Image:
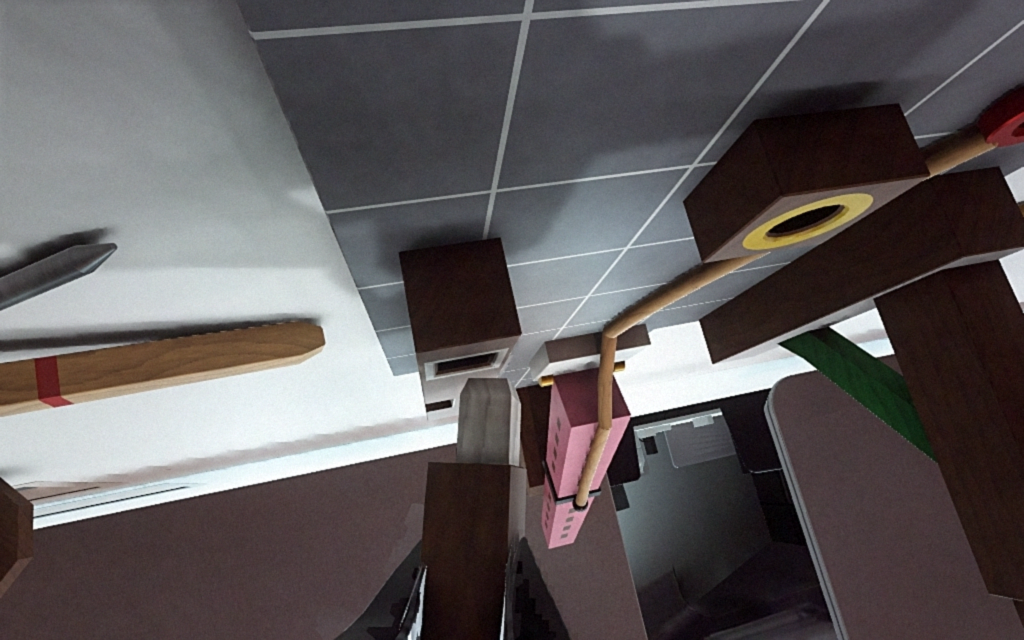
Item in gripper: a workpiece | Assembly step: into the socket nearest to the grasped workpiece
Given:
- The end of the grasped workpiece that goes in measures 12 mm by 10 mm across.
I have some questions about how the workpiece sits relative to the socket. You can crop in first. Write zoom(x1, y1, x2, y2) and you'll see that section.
zoom(340, 290, 660, 610)
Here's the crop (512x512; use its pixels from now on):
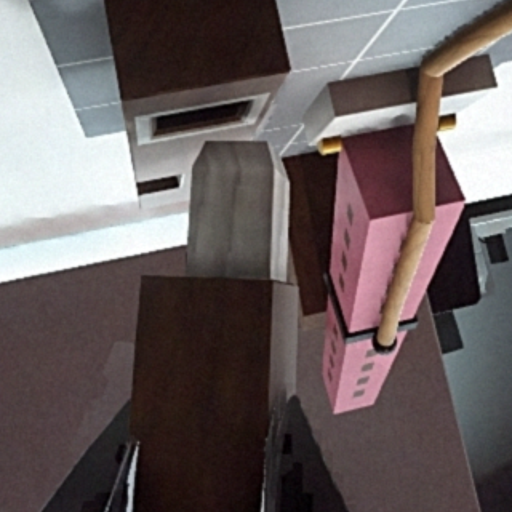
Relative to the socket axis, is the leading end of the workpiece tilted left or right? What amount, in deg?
14° right
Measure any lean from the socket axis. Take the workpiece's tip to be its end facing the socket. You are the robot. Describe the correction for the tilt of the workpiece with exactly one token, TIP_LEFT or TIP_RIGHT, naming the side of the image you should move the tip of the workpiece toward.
TIP_LEFT
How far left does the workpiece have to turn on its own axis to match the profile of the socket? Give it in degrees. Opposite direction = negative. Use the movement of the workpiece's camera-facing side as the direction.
-17
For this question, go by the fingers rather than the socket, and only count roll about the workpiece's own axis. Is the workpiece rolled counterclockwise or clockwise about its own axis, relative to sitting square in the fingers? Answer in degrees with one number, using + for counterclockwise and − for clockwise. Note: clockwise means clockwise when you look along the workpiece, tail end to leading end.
8
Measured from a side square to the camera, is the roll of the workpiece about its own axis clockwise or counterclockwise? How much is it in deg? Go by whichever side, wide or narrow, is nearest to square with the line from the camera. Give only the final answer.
12° counterclockwise
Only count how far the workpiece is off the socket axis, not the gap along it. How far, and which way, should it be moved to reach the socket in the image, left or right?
4.7 mm left
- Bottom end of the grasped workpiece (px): (244, 148)
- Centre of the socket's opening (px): (200, 120)
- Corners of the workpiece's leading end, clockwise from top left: (200, 139), (270, 140), (284, 155), (220, 154)
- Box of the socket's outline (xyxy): [153, 100, 250, 138]
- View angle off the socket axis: 79°
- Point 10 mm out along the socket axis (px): (215, 201)
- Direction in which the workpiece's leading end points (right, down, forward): [0.04, -0.96, 0.28]
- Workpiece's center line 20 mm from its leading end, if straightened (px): (277, 311)
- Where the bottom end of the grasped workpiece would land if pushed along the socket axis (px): (237, 116)
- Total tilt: 14°
